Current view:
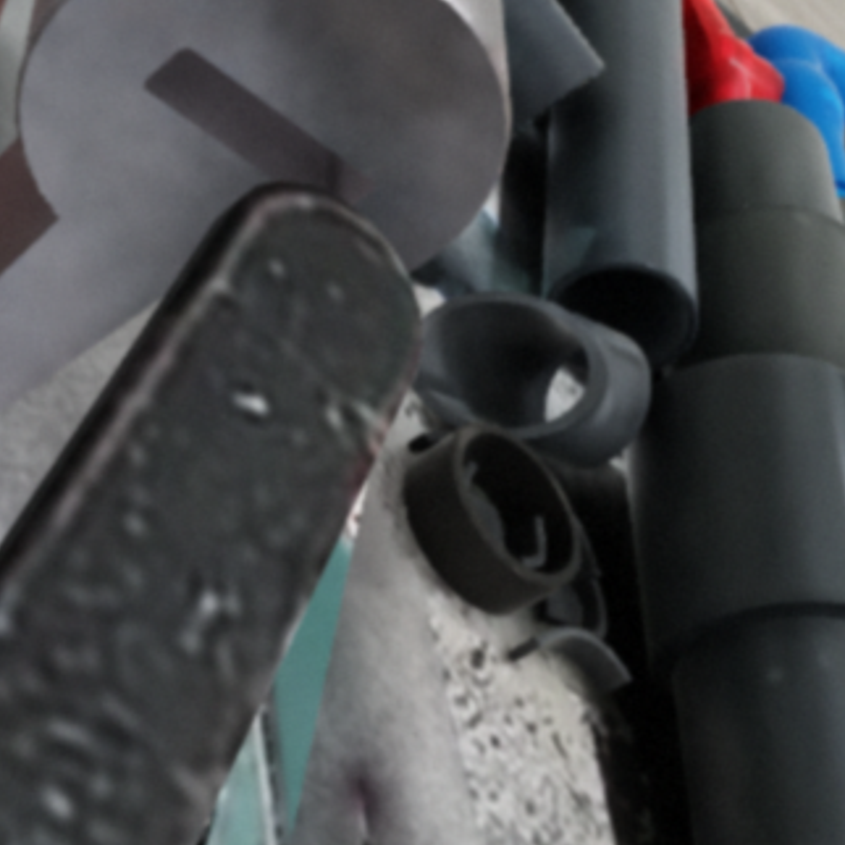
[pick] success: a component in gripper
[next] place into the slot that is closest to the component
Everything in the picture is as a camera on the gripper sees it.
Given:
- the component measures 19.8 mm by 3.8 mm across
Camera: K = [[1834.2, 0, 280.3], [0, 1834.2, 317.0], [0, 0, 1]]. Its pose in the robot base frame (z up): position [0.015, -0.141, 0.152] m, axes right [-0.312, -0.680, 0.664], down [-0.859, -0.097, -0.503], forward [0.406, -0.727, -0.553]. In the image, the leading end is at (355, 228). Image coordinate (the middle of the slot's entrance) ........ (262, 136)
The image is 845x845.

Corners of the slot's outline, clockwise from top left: (139, 85), (185, 44), (379, 185), (332, 221)
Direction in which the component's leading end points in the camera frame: [0.34, -0.59, 0.73]
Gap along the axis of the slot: 8.0 mm
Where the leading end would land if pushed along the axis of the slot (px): (355, 164)
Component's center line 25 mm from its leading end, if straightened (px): (352, 463)
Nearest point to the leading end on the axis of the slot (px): (258, 200)

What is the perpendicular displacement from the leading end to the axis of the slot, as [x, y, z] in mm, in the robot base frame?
[3.6, 7.0, -3.2]

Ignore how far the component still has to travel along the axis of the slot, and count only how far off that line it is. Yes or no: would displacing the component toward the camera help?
Yes

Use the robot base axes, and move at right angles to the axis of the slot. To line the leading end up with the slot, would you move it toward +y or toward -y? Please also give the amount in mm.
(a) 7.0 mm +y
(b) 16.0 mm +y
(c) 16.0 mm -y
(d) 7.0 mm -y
a

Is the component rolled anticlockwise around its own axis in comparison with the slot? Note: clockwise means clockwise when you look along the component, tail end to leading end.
Yes

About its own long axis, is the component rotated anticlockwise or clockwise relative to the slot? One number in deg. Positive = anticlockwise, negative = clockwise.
3

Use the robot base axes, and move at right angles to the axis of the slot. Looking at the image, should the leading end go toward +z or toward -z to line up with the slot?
-z

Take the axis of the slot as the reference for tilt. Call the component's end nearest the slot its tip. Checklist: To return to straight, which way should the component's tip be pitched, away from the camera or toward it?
The tip should be pitched 7° toward the camera.

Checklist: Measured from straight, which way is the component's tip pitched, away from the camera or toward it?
The tip is pitched 7° away from the camera.

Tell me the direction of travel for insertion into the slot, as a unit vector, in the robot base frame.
[0.89, -0.46, 0.00]

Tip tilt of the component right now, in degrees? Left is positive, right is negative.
-18°

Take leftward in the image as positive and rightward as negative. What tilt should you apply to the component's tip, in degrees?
18°
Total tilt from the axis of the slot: 19°
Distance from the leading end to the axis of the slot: 8.4 mm
